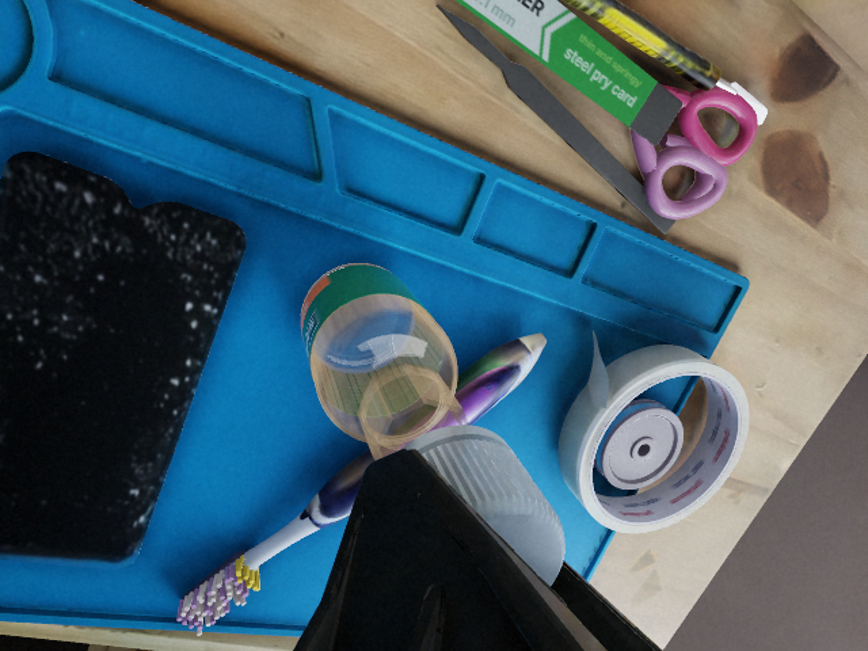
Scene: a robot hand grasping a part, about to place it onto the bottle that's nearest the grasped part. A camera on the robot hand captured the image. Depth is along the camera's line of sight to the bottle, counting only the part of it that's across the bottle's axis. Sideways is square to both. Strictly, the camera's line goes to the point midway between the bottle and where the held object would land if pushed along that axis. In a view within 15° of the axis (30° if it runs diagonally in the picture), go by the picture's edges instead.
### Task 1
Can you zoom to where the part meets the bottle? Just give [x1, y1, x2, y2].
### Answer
[250, 320, 540, 610]
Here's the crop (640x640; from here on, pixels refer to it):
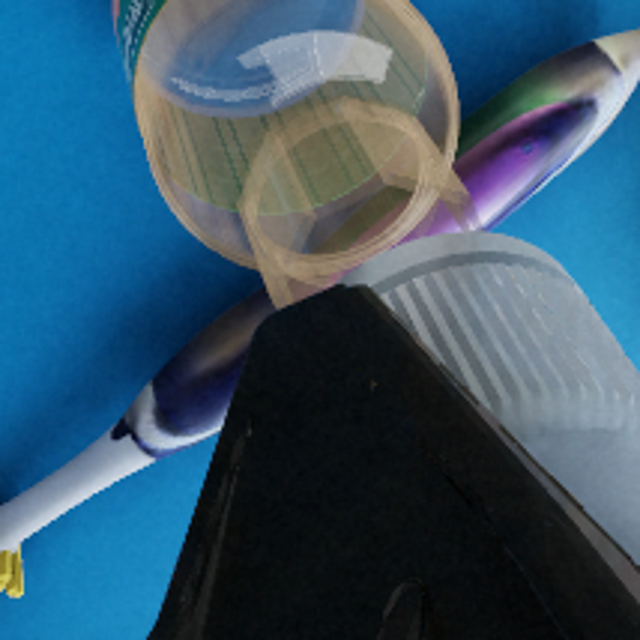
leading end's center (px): (433, 372)
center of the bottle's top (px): (386, 278)
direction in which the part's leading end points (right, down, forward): [-0.31, -0.41, 0.86]
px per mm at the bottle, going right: 8.9
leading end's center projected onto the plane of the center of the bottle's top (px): (370, 249)
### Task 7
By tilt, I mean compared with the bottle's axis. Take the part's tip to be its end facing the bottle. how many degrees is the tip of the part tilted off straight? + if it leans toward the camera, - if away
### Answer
+4°
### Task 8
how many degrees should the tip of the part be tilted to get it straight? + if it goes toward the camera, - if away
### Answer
-4°
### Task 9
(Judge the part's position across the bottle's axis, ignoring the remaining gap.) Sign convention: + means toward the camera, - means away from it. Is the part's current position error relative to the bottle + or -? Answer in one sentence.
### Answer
The error is +.
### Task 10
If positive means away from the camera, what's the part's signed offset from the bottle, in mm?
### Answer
-4.5 mm
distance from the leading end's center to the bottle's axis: 4.5 mm
